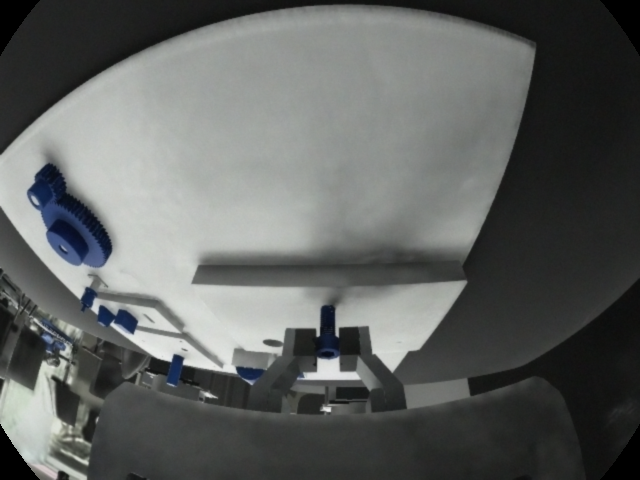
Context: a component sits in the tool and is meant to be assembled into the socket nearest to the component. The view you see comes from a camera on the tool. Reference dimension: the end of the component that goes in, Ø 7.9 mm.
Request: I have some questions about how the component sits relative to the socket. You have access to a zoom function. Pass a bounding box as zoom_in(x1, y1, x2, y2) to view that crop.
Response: zoom_in(280, 280, 380, 380)
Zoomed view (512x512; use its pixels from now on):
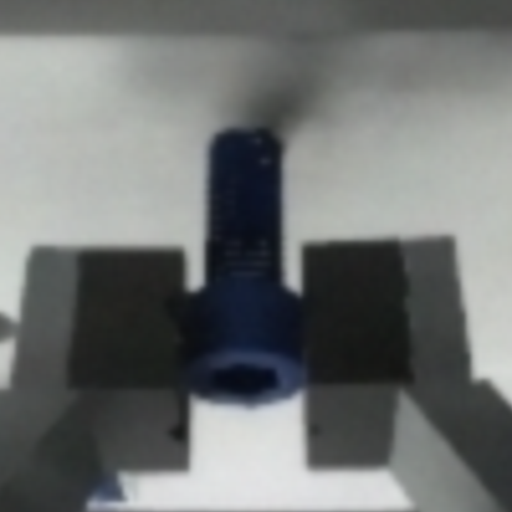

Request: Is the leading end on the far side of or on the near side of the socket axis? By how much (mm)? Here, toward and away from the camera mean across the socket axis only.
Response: 2.5 mm to the near side

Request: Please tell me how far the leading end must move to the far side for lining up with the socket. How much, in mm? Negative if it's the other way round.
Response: 2.5

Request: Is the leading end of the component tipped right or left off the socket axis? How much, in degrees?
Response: 1 deg left

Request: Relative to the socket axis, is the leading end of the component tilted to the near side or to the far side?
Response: far side

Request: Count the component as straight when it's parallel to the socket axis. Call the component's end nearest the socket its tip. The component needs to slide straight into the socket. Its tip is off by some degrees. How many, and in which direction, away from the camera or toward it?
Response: 9 degrees, away from the camera.

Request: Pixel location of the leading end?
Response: (244, 149)

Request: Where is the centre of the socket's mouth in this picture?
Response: (248, 147)

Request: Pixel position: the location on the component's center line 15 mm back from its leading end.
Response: (244, 267)

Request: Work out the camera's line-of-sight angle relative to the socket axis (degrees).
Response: 62

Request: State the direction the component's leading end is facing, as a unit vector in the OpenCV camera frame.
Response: [0.02, -0.60, 0.80]

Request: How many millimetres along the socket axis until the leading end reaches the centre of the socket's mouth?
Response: 1.5 mm

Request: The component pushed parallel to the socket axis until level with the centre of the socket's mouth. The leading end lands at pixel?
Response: (244, 136)
